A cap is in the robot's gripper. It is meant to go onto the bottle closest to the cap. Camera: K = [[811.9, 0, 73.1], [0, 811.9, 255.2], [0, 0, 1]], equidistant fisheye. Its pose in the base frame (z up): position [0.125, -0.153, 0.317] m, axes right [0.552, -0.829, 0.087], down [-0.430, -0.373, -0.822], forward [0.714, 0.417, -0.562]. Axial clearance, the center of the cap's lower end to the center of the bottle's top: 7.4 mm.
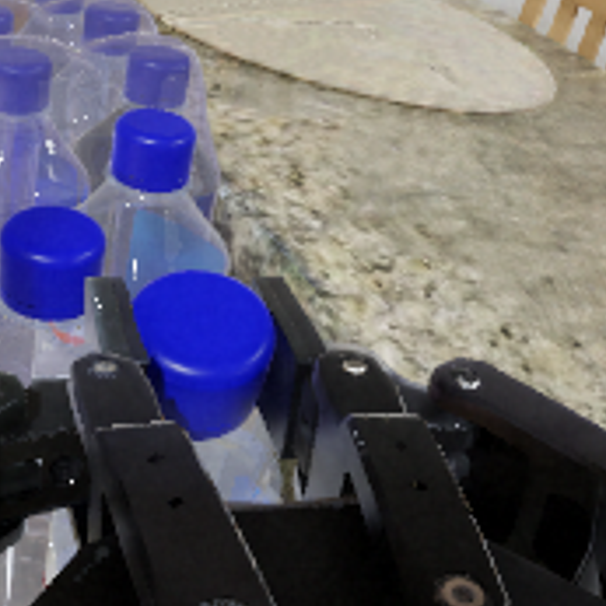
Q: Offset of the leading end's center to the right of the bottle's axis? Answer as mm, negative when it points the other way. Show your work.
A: Leading end at (188, 382), bottle at (230, 413)
Gap along the axis ≈ 7.4 mm
Pushed straight on, it lands at (182, 407)
Its miss has a component of 47.9 px to the left
Scale that way ≈ 4.69 px/mm
Offset = 47.9 / 4.69 = 10.2 mm
=> -10.2
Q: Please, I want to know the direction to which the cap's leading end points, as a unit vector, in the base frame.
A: [0.19, 0.05, -0.98]
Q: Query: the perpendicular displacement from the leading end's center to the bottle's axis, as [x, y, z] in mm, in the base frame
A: [4.7, -9.3, 0.0]
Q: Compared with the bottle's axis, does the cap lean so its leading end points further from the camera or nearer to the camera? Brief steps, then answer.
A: If it were straight, the cap would be seen about 48° from end-on
It's seen about 37° from end-on
Its top leans 48 - 37 = 11° nearer to the camera, so its leading end points further from the camera
=> further
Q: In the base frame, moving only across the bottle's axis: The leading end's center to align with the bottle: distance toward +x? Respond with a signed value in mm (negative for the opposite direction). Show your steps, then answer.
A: Move to the right ≈ 10.2 mm, along [0.27, -0.96, 0.00]
Move further from the camera ≈ 2.0 mm, along [0.96, 0.27, 0.00]
x: 10.2 × 0.27 + 2.0 × 0.96 = 4.7 mm
=> 4.7
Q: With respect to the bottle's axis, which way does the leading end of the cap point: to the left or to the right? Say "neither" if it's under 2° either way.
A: neither
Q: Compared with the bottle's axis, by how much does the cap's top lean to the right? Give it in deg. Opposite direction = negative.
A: 0
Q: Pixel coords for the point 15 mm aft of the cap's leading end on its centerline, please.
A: (199, 336)
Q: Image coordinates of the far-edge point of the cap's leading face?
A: (203, 330)
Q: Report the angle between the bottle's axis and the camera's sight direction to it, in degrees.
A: 47
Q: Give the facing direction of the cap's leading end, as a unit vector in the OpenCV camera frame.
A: [-0.03, 0.71, 0.71]
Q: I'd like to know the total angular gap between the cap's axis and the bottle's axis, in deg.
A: 11
